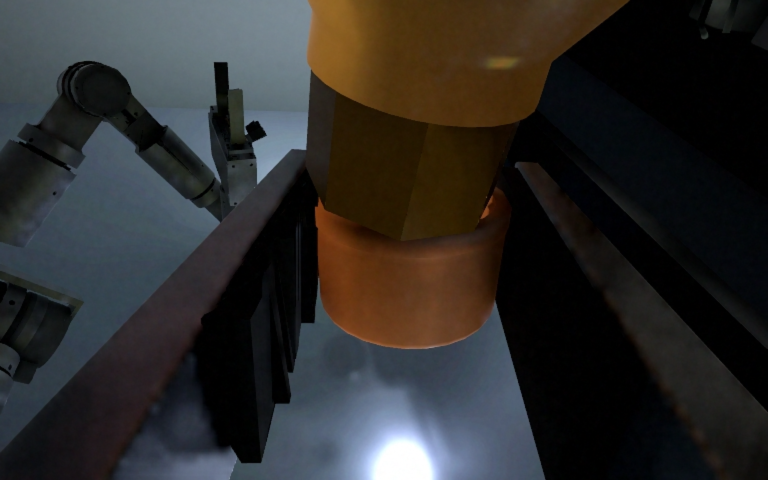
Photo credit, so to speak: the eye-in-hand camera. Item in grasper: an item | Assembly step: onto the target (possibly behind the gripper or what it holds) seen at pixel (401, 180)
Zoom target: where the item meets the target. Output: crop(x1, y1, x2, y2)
crop(220, 20, 620, 420)
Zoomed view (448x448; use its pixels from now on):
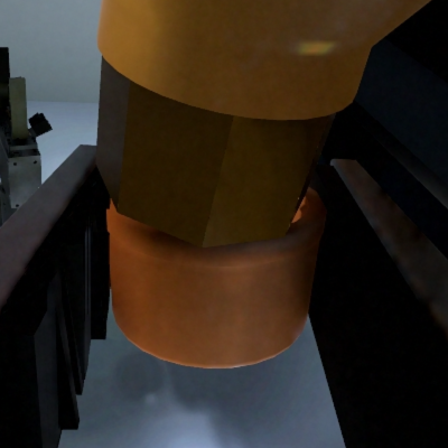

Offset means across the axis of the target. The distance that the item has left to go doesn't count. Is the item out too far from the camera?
Yes

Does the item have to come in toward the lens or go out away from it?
in

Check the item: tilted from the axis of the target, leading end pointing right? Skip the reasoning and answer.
no

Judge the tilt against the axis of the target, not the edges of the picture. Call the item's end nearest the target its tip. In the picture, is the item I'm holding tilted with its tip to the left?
Yes

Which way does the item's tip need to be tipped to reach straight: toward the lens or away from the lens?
Toward the lens, by 14°.

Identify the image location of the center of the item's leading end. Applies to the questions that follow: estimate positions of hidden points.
(214, 196)

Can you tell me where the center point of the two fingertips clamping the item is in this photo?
(212, 212)

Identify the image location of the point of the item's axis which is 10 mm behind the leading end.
(211, 260)

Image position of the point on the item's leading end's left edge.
(106, 190)

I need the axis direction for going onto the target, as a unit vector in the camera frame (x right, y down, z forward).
[0.16, -0.75, -0.64]

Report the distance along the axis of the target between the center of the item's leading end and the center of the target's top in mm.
7 mm

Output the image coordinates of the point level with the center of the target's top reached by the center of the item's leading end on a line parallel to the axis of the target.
(224, 153)

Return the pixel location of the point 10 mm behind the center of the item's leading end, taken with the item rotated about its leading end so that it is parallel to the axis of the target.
(200, 249)
